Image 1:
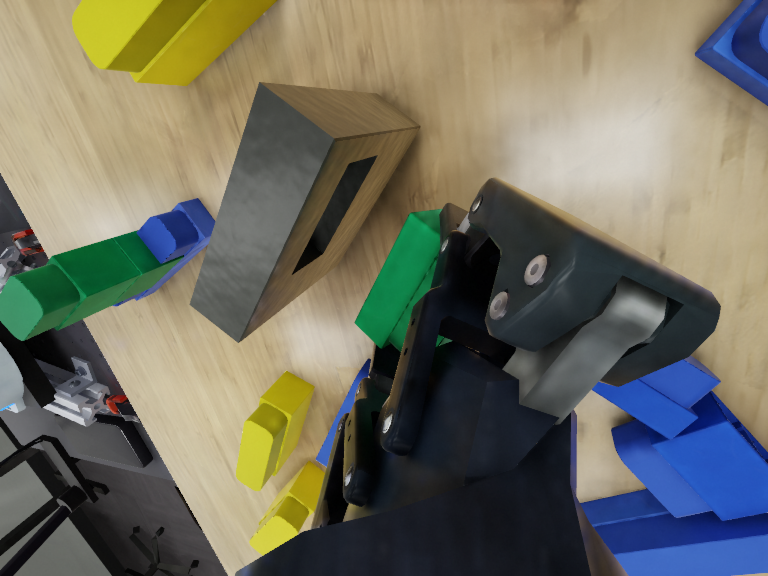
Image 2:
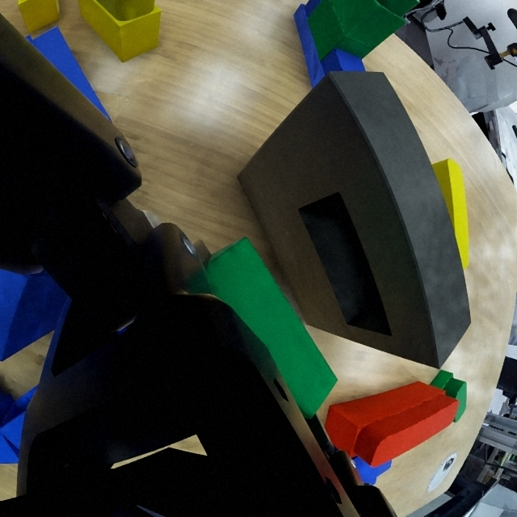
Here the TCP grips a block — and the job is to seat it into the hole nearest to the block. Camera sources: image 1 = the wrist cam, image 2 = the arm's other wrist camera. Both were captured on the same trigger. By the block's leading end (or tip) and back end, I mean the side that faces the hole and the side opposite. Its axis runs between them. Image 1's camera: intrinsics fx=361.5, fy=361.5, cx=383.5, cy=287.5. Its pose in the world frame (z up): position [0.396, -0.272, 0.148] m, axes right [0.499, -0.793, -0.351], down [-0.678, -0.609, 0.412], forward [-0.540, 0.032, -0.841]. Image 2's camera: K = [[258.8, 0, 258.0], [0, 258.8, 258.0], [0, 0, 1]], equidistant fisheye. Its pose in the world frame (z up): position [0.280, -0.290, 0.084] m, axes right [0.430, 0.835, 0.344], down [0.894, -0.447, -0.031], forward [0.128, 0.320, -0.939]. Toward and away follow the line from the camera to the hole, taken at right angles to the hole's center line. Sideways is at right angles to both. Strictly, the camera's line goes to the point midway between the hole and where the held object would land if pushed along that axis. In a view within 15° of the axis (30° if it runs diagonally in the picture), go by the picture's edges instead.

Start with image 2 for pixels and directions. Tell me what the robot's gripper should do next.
Tilt the block's back end 13.0° up in the image and 14.9° away from the camera, pivoting on its leading end. Move the block 0.6 mm away from the camera. Then slide it straight in.
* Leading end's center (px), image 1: [398, 267]
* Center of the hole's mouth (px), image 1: [333, 216]
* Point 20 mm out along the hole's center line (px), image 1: [366, 242]
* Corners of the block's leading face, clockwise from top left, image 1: [409, 212], [446, 207], [391, 306], [353, 323]
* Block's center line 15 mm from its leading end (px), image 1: [422, 287]
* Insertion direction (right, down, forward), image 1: [-0.79, -0.61, 0.03]
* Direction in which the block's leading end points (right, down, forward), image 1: [-0.69, -0.62, 0.36]
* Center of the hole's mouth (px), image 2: [345, 270]
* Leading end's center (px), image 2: [270, 320]
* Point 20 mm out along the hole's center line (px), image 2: [310, 293]
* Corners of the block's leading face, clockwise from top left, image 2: [204, 257], [247, 235], [339, 380], [285, 371]
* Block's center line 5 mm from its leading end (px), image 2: [262, 329]
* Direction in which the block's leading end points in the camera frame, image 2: [0.63, -0.52, 0.58]
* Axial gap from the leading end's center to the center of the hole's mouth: 39.5 mm
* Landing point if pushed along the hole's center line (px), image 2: [346, 270]
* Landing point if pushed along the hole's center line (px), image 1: [333, 217]
